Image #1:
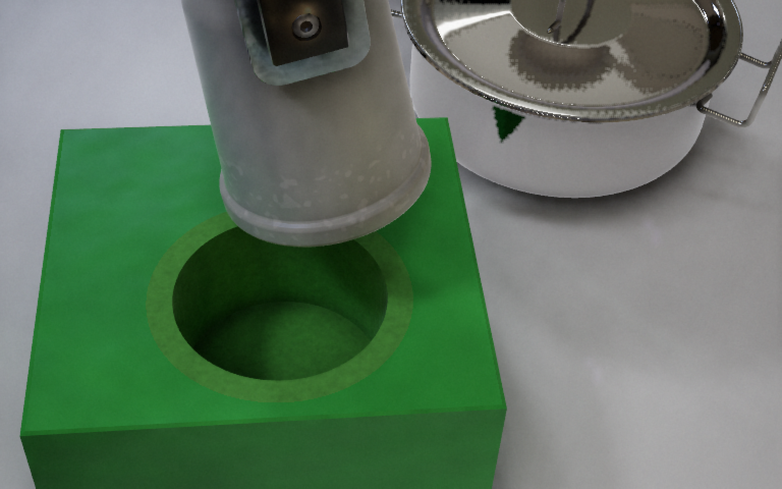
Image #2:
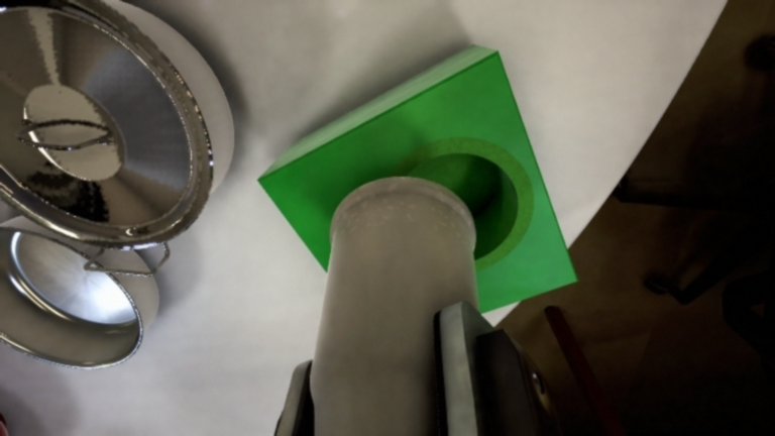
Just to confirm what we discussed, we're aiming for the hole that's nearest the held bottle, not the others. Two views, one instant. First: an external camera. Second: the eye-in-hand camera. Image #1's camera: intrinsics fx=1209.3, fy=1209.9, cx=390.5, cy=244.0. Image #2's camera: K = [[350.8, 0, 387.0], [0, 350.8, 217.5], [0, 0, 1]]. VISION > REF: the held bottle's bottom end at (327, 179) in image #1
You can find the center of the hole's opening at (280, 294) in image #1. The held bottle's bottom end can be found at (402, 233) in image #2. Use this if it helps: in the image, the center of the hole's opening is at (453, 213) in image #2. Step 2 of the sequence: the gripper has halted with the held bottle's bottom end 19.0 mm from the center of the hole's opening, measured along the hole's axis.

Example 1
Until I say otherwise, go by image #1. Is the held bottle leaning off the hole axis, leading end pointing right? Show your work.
Leading end at (327, 179)
20 mm back along its center line: (309, 104)
If it were straight, that would be at (328, 108)
The difference has a component of 18.5 px left
At about 4.86 px/mm, that's 18.5 / 4.86 = 3.8 mm
Its rear end leans asin(3.8 / 20) = 11° that way, so its leading end points right
Final answer: Yes
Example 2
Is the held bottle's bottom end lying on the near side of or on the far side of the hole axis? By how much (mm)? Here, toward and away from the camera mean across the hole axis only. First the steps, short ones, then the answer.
Image #1: leading end at (327, 179), hole at (280, 294)
Image #2: leading end at (402, 233), hole at (453, 213)
Let g be the gap along the axis, d the offset away from image #1's camera, and s the offset to the right in image #1
s ≈ 10.5 mm
In image #1 it looks 24.6 mm out along the axis: 0.66 g + 0.75 d - 0.02 s = 24.6
In image #2 it looks -17.5 mm across the axis (right is positive): -0.99 d - 0.13 s = -17.5
Solving: g = 19.1 mm, d = 16.3 mm
Final answer: Far side, 16.3 mm
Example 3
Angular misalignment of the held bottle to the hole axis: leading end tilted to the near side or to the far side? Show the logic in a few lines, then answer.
Leading end at (327, 179)
20 mm back along its center line: (309, 104)
If it were straight, that would be at (328, 108)
The difference has a component of 6.5 px to the far side
At about 3.12 px/mm, that's 6.5 / 3.12 = 2.1 mm
Its rear end leans asin(2.1 / 20) = 6° that way, so its leading end points to the near side
Final answer: Near side
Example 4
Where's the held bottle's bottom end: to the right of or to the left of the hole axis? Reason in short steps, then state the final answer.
Leading end at (327, 179), hole at (280, 294)
Gap along the axis ≈ 19.0 mm
Pushed straight in, it lands at (327, 240)
Its miss has a component of 46.9 px right
Scale that way ≈ 4.48 px/mm
Offset = 46.9 / 4.48 = 10.5 mm
Final answer: Right
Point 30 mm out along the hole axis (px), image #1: (277, 195)
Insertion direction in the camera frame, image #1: [-0.04, 0.69, 0.72]
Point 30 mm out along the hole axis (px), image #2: (466, 260)
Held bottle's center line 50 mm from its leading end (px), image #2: (397, 392)
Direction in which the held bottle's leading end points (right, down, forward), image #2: [0.05, -0.66, 0.75]
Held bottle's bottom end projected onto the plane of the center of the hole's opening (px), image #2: (402, 206)
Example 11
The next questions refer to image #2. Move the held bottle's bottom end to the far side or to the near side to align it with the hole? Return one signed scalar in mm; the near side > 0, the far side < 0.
-5.7
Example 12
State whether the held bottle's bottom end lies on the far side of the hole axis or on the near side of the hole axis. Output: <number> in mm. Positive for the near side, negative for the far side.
5.7
